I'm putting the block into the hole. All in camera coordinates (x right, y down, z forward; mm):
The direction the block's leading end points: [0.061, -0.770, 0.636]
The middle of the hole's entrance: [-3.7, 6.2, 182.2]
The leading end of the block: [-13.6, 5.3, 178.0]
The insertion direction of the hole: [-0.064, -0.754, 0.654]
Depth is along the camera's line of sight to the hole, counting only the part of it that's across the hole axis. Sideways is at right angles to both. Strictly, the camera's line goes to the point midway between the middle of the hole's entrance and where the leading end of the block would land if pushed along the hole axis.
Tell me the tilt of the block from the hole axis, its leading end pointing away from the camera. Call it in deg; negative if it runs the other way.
-1
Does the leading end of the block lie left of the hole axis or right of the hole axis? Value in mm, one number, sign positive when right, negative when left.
-10.1
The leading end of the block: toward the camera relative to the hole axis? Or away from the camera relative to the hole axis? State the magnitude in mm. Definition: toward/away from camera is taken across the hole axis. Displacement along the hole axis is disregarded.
Toward, 3.6 mm
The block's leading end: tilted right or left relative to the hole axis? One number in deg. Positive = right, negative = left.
7
